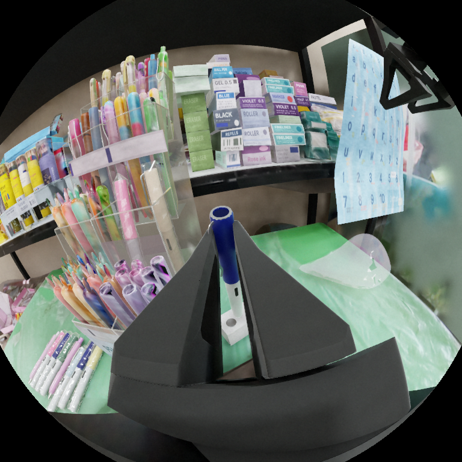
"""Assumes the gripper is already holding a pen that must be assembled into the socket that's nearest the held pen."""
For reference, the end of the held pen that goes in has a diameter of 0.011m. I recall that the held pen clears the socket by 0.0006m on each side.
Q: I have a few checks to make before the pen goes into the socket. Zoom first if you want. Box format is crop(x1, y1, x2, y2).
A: crop(200, 260, 300, 360)
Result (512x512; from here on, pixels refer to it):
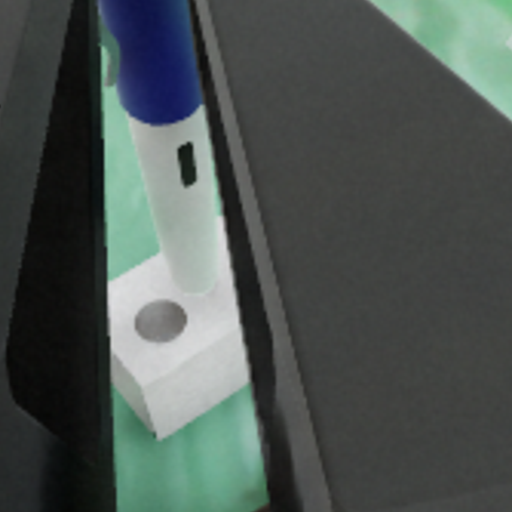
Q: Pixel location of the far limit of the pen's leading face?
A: (191, 260)
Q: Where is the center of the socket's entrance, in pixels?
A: (160, 321)
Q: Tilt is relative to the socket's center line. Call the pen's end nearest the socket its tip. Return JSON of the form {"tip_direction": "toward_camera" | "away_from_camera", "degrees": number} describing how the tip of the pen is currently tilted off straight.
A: {"tip_direction": "away_from_camera", "degrees": 13.6}
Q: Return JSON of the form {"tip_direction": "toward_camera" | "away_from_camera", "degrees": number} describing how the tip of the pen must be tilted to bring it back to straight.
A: {"tip_direction": "toward_camera", "degrees": 13.6}
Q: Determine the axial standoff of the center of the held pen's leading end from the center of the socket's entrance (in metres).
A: 0.017 m
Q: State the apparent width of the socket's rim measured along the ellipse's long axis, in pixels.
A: 53 px
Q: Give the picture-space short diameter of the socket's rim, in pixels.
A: 43 px
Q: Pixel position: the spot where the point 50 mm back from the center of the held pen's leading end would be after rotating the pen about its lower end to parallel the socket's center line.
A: (168, 124)
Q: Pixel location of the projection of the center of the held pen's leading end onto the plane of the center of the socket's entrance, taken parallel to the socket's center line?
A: (202, 318)
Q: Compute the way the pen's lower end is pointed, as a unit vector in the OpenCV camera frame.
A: [0.09, 0.73, 0.68]
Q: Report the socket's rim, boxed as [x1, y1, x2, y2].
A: [134, 299, 187, 343]
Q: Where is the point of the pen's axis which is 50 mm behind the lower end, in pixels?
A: (177, 179)
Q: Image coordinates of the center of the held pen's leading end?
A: (195, 279)
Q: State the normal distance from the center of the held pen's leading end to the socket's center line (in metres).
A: 0.010 m
